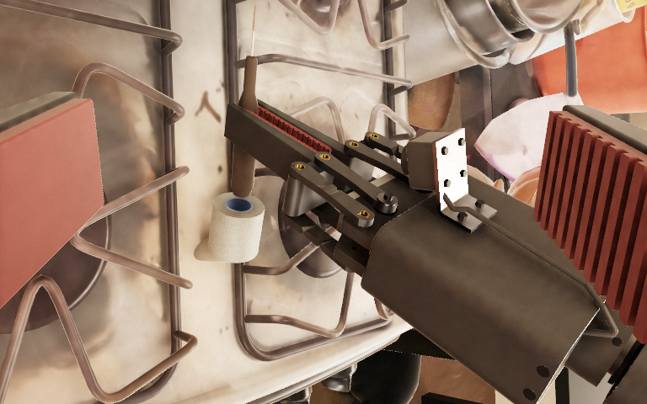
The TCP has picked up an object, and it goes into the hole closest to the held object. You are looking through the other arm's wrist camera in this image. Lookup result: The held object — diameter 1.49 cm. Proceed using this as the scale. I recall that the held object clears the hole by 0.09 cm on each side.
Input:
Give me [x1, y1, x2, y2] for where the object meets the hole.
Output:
[200, 150, 300, 250]
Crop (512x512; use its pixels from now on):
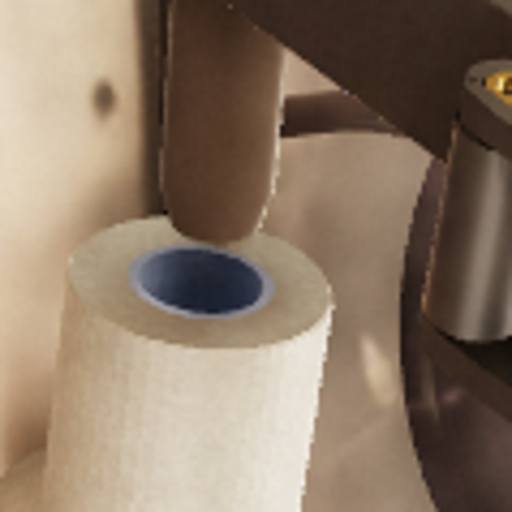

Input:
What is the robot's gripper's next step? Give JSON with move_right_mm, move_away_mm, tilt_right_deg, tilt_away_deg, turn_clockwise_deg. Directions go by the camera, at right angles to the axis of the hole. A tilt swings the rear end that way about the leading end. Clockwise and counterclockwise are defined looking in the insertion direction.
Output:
{"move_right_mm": -0.7, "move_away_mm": 2.5, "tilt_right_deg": 3, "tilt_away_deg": 1, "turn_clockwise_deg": 0}
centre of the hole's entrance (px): x=201, y=281
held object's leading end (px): x=214, y=226
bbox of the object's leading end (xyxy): [167, 203, 260, 250]
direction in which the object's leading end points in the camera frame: [-0.13, 0.85, 0.50]

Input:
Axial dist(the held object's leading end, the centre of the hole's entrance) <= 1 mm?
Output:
no
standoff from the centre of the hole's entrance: 9.9 mm
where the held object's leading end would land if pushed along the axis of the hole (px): x=205, y=290
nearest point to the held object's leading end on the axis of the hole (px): x=209, y=217
